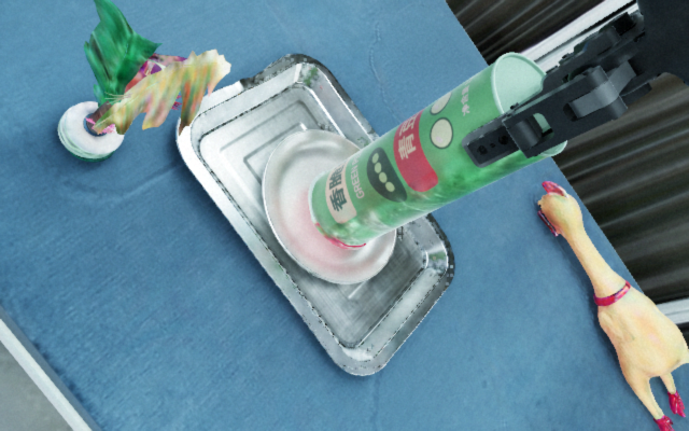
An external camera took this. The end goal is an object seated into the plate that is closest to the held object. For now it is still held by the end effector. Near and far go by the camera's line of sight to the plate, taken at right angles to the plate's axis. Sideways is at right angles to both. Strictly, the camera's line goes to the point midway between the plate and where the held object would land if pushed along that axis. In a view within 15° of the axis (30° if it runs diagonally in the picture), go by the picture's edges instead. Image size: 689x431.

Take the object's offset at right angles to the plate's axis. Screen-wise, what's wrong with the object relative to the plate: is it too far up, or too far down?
It's too far down on the screen.
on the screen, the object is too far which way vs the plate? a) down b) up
a
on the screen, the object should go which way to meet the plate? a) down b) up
b
